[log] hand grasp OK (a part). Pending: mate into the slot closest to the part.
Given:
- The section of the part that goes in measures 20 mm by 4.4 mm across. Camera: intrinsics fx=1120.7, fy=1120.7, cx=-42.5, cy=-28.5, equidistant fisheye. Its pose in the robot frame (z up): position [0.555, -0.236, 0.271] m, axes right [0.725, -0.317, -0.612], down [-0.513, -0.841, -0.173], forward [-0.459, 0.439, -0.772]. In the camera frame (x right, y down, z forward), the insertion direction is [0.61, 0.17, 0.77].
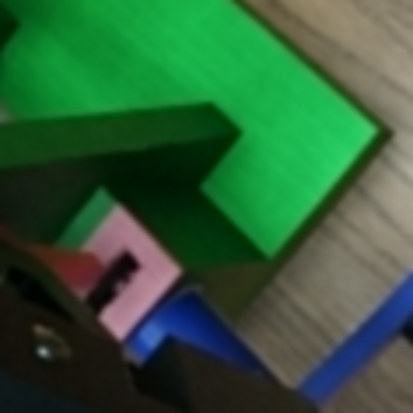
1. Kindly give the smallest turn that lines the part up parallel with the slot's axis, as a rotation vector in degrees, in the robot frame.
[10, 6, 0]

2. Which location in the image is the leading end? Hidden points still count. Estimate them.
(77,296)

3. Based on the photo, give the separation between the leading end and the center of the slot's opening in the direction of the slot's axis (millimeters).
10.9

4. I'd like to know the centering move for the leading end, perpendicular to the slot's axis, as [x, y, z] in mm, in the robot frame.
[-0.5, 0.3, 0.0]

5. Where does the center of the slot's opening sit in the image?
(102,292)

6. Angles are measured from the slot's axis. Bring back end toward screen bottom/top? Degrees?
Toward screen bottom, 8°

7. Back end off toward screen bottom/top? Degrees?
Toward screen top, 8°

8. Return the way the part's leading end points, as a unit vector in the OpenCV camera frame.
[0.73, 0.26, 0.63]

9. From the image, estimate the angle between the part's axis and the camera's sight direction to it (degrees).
41

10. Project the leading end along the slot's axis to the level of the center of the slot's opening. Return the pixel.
(104,292)

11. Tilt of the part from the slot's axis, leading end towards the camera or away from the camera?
towards

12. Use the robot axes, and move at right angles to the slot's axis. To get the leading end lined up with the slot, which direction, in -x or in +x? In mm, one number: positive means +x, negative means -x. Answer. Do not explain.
-0.5

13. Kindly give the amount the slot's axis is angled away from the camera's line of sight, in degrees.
31
